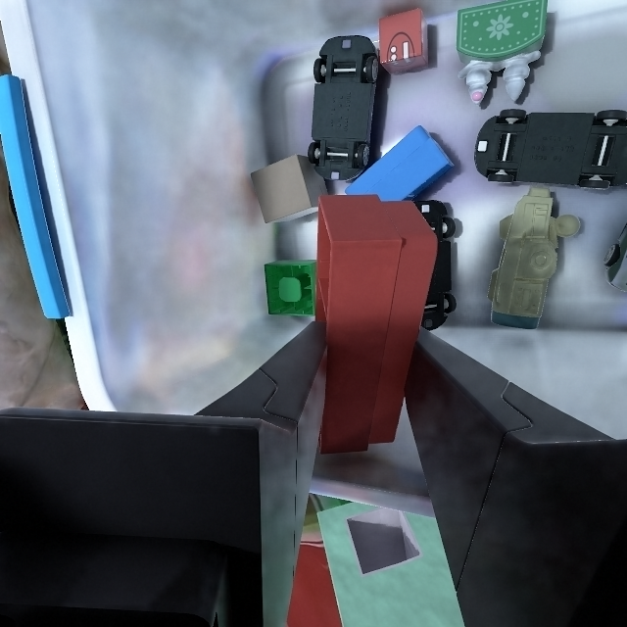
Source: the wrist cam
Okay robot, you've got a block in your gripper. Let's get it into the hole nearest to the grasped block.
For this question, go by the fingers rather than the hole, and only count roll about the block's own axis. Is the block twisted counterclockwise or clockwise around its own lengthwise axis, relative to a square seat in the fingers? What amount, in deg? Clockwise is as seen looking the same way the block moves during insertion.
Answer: Counterclockwise, 8°

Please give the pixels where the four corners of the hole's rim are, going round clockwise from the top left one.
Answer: [346, 519], [398, 503], [421, 556], [362, 574]

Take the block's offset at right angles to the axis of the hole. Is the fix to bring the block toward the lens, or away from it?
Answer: Away from the lens, 6.8 mm.

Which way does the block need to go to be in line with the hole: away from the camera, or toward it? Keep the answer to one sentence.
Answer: It needs to go away from the camera.

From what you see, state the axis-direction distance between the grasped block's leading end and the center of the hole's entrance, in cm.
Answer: 6.65 cm

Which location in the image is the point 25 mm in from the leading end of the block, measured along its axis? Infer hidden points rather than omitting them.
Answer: [357, 360]

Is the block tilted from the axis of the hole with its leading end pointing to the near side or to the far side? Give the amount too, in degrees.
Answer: Far side, 10°

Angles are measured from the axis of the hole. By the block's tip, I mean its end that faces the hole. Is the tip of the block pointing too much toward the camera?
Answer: No

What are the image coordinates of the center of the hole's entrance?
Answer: [381, 536]

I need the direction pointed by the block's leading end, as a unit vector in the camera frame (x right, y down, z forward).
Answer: [-0.02, 0.79, 0.61]

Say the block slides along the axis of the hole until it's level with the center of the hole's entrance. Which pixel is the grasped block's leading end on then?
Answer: [376, 554]

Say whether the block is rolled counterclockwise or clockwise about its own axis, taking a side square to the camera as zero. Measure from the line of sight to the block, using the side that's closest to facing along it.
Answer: Counterclockwise

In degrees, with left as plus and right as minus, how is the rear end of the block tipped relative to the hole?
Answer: -11°

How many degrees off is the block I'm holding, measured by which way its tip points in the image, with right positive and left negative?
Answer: -11°

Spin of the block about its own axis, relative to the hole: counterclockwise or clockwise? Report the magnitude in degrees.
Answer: Clockwise, 6°

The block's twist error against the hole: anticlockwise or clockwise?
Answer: The twist error is clockwise.

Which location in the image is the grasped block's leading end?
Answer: [350, 420]

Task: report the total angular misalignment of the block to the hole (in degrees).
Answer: 15°
